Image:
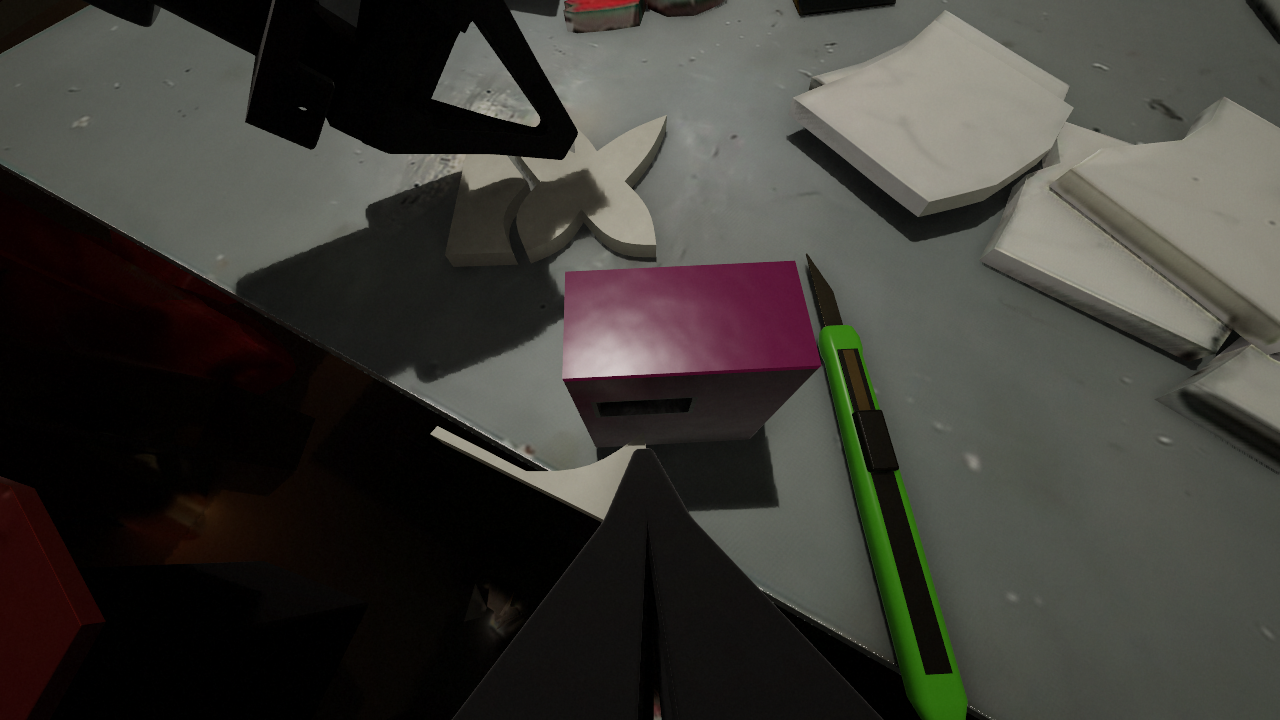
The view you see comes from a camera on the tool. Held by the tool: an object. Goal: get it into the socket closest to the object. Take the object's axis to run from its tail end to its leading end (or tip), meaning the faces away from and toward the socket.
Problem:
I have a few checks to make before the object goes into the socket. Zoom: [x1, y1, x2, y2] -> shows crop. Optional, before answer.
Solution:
[550, 310, 740, 500]
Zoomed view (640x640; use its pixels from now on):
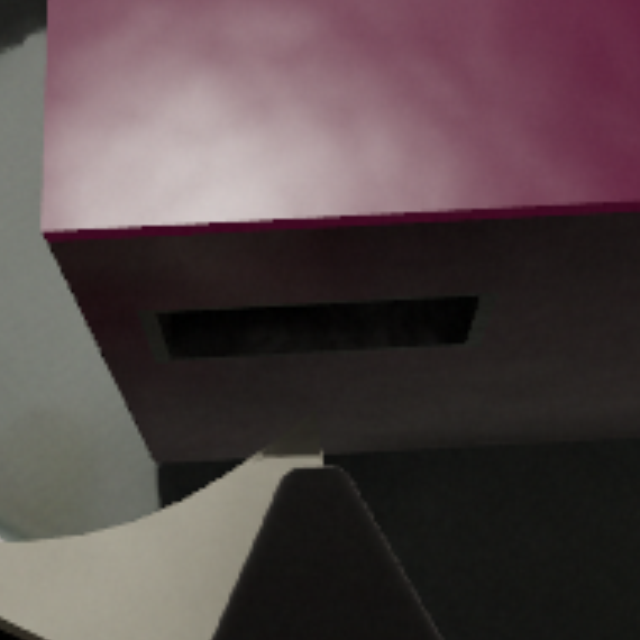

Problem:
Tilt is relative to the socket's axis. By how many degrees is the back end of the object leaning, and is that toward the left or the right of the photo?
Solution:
27°, toward the left.

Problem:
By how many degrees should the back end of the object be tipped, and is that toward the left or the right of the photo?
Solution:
27°, toward the right.

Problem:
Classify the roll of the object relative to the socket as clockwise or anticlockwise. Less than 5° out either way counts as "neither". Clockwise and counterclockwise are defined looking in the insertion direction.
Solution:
neither

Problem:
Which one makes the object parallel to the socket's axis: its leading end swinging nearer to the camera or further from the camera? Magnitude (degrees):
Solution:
6° nearer

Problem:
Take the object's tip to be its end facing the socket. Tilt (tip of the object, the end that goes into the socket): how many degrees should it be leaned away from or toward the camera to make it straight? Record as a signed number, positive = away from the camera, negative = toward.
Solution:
-6°

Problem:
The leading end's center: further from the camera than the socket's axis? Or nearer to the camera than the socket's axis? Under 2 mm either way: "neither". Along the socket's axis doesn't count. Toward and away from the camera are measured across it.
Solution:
Further

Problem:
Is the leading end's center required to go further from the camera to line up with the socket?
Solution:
No
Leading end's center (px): [316, 426]
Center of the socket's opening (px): [318, 329]
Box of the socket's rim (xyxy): [155, 295, 480, 359]
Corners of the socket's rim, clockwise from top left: [155, 312], [480, 295], [464, 344], [170, 359]
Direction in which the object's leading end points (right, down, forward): [0.42, -0.80, 0.44]
